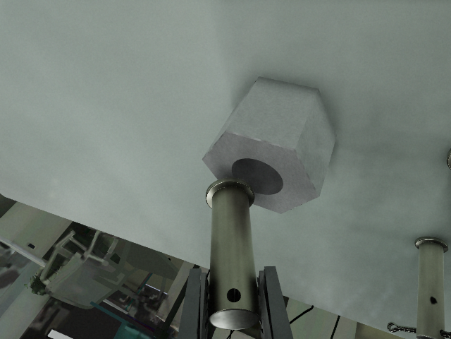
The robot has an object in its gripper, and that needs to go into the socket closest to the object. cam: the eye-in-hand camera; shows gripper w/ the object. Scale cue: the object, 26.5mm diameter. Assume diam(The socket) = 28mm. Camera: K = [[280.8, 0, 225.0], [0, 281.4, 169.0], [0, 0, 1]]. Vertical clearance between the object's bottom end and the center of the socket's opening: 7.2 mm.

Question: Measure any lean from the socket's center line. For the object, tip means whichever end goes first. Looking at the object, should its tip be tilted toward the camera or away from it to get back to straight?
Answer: toward
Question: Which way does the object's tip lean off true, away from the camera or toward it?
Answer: Away
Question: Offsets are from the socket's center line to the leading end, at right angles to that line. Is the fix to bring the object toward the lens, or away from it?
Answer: Toward the lens, 15.4 mm.
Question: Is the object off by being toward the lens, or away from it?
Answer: Away from the lens, 15.4 mm.
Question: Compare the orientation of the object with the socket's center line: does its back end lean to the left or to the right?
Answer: right
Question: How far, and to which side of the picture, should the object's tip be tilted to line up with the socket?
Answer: 21.1° to the right
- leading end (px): (230, 194)
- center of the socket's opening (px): (256, 177)
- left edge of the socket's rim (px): (232, 165)
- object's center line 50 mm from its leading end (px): (233, 282)
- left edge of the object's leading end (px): (206, 189)
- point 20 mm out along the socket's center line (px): (242, 209)
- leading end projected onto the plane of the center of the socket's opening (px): (235, 184)
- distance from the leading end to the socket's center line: 17.7 mm
